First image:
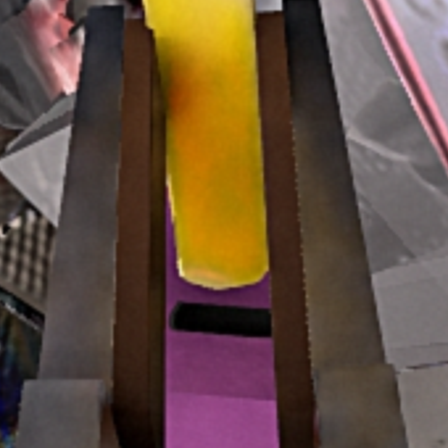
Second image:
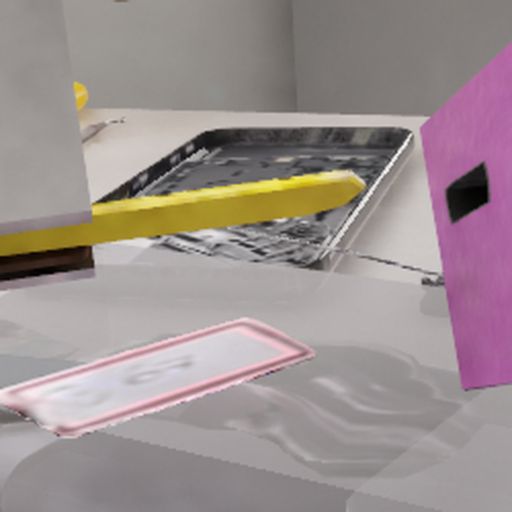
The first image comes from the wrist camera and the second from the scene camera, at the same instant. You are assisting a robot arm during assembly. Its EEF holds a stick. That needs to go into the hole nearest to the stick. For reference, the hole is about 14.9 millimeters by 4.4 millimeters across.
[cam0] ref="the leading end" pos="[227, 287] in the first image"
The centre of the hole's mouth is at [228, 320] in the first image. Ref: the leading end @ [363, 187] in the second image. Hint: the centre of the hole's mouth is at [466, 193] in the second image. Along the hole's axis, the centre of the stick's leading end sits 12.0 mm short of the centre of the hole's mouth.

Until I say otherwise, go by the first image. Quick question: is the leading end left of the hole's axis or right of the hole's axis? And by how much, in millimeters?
right, 0.4 mm
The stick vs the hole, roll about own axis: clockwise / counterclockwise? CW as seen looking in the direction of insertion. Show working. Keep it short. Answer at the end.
Across its leading end, its midline runs from [196, 287] to [258, 285]
Matched to the hole, that would run from [196, 284] to [258, 289]
So it's rolled about 8° counterclockwise
Final answer: counterclockwise
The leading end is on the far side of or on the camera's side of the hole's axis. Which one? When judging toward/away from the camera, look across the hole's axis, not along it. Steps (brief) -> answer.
The first image: leading end at [227, 287], hole at [228, 320]
The second image: leading end at [363, 187], hole at [466, 193]
Let g be the gap along the axis, d the offset away from the first image's camera, and s the offset to the right in the first image
s ≈ 0.4 mm
In the first image it looks 4.3 mm out along the axis: 0.52 g + 0.85 d = 4.3
In the second image it looks 11.8 mm out along the axis: 0.94 g - 0.13 d + 0.3 s = 11.8
Solving: g = 12.1 mm, d = -2.3 mm
Final answer: camera's side
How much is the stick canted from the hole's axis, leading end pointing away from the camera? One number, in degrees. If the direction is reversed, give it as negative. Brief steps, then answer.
Leading end at [227, 287]
30 mm back along its center line: [210, 137]
If it were straight, that would be at [207, 139]
The difference has a component of 2.6 px away from the camera
At about 7.01 px/mm, that's 2.6 / 7.01 = 0.4 mm
Its rear end leans asin(0.4 / 30) = 1° that way, so its leading end points towards the camera
Final answer: -1
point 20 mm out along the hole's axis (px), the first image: [217, 237]
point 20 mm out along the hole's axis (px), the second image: [301, 211]
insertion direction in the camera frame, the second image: [0.98, -0.09, 0.18]
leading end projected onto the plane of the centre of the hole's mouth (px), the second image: [461, 177]
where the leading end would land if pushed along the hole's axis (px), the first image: [234, 334]
